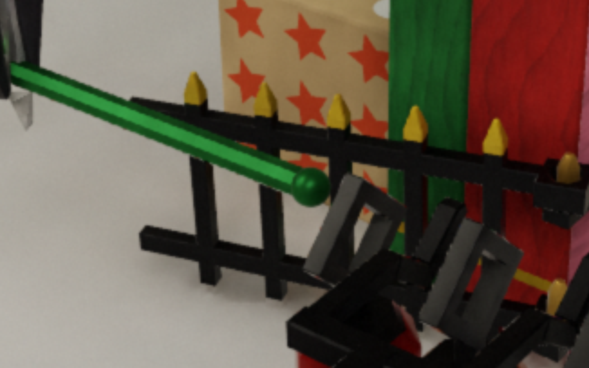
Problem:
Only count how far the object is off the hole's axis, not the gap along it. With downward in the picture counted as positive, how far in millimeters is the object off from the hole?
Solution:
-4 mm
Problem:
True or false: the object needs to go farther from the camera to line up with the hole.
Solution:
False
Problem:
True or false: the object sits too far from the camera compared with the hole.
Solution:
True
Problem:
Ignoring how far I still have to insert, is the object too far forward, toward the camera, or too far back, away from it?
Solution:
It's too far back.
